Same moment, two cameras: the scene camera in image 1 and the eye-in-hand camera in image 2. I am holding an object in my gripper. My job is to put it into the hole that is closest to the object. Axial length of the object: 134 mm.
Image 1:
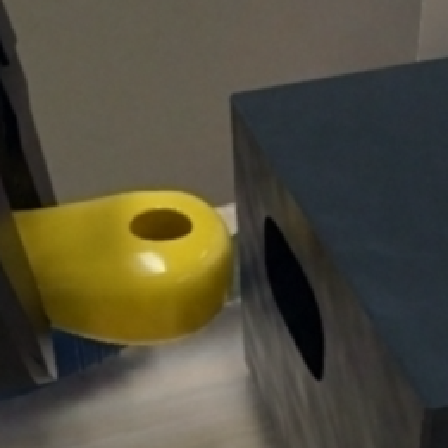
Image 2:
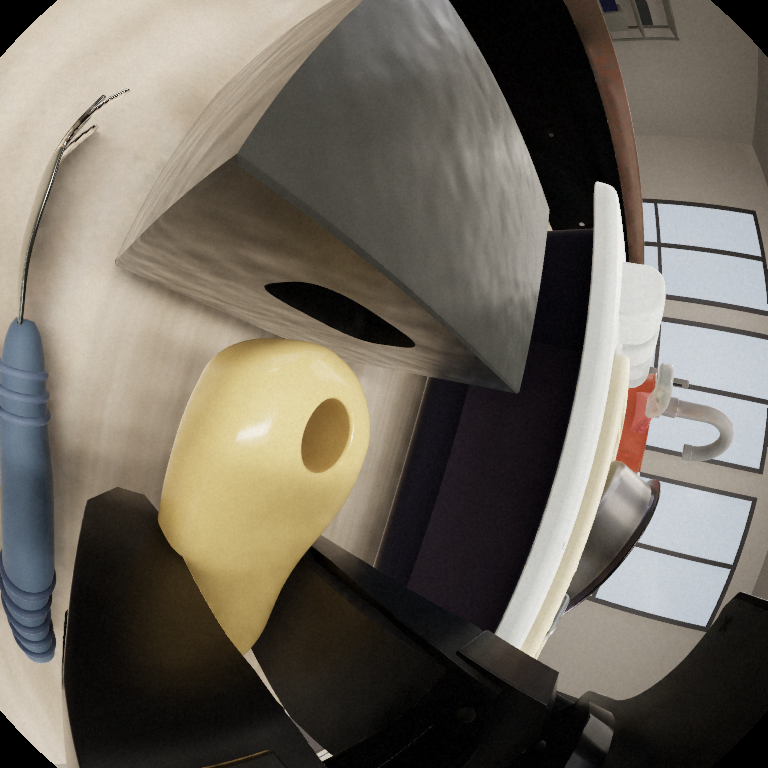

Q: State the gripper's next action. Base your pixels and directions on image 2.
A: Tilt the object's back end 5° right and 9° away from the camera, pivoting on its leading end. Shift the object 3 mm right and 8 mm away from the camera. Then push it straight in.
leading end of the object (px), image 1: (232, 258)
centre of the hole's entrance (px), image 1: (291, 295)
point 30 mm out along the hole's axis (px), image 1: (103, 336)
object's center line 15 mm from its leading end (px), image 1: (139, 263)
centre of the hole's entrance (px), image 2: (344, 318)
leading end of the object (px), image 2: (314, 348)
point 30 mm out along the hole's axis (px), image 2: (294, 488)
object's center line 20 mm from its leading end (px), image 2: (263, 481)
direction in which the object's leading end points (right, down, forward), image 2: [0.32, -0.91, 0.26]
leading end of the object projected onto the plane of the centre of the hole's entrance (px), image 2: (330, 301)
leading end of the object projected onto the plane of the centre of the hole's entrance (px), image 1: (276, 249)
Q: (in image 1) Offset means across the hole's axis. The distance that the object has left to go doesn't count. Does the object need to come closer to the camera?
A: Yes.
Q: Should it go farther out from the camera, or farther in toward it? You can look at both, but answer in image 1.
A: Farther in toward the camera, 3 mm.
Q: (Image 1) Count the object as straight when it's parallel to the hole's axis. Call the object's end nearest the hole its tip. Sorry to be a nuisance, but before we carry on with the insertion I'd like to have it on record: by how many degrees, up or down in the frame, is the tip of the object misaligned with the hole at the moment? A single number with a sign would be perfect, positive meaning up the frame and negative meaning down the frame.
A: -9°
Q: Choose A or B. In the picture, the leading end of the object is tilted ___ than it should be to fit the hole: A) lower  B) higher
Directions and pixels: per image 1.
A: A
